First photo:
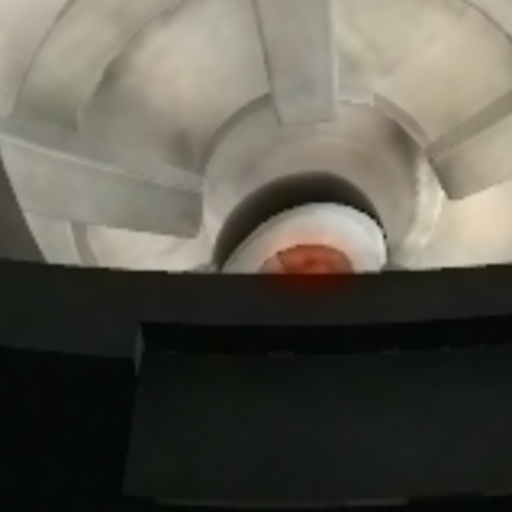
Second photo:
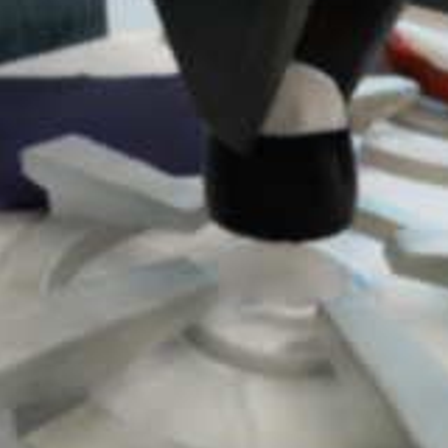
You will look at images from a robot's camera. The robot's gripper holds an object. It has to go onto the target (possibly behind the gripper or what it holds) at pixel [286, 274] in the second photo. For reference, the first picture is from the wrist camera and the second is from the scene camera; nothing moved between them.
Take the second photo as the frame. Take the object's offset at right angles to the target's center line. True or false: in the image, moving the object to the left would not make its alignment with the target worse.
False
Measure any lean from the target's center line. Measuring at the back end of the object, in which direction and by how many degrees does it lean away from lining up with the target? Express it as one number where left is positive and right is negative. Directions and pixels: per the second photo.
+6°
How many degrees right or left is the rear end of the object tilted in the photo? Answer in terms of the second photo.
6° left.
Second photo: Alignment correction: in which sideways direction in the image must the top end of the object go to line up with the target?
Right
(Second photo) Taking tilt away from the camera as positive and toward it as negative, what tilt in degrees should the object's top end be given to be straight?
-9°
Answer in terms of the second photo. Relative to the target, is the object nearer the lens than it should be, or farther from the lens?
Nearer
